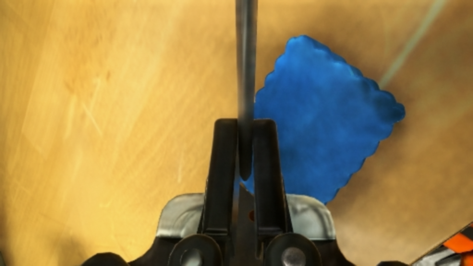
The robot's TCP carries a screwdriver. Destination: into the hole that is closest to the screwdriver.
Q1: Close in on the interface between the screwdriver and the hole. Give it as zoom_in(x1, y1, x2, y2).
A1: zoom_in(130, 86, 310, 266)
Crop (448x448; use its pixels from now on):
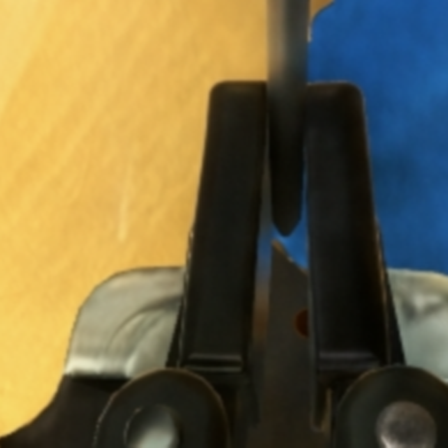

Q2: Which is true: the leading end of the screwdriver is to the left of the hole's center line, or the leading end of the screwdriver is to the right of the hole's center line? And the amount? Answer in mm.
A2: 4.7 mm left

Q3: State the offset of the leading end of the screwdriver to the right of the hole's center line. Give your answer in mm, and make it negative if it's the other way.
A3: -4.7

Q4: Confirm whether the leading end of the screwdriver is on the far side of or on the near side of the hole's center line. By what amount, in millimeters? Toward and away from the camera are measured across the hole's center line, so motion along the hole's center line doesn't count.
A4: 4.3 mm to the near side

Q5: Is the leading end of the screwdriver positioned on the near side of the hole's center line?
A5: yes

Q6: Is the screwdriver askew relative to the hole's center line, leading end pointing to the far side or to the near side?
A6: far side

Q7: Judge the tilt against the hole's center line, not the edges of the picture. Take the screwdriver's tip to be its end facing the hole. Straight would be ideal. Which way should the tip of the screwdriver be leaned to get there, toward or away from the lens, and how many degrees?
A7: Toward the lens, 8°

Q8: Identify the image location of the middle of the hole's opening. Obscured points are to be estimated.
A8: (312,322)

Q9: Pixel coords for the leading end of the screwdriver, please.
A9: (285,232)

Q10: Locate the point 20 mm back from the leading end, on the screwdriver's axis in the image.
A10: (283,141)

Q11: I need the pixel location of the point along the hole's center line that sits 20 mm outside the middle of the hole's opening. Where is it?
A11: (316,245)

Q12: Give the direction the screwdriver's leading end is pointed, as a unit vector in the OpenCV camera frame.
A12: [0.04, 0.69, 0.72]

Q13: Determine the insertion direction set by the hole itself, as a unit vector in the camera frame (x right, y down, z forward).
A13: [0.01, 0.79, 0.62]

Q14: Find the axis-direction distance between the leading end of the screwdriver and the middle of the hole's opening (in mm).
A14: 27.4

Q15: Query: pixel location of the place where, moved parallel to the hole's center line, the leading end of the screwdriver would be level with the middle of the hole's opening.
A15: (284,342)
